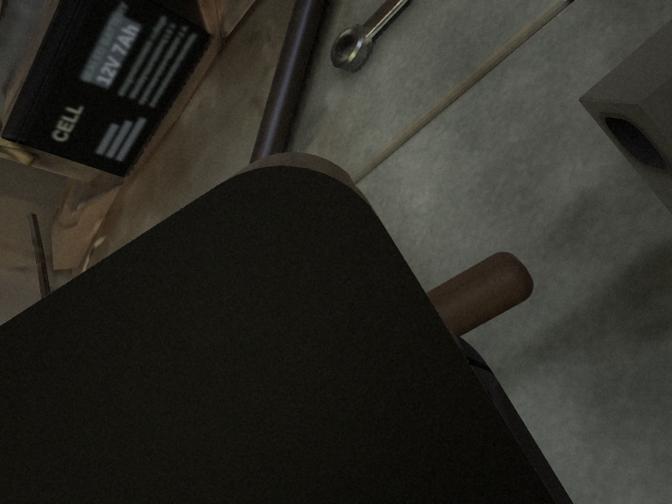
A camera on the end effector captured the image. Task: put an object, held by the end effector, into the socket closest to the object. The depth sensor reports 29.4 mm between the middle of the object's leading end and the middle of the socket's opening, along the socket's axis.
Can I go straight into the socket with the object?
Not yet. Swing the object's back end 10° down in the image and 5° farther from the camera, pivoting on its leading end. Shift the object 5.5 mm up in the image and 17.0 mm closer to the camera. Then guide it straight in.
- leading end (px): [524, 267]
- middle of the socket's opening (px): [634, 142]
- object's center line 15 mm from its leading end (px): [464, 301]
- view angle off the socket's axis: 77°
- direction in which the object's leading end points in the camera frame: [0.84, -0.51, -0.17]
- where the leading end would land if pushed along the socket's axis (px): [638, 176]
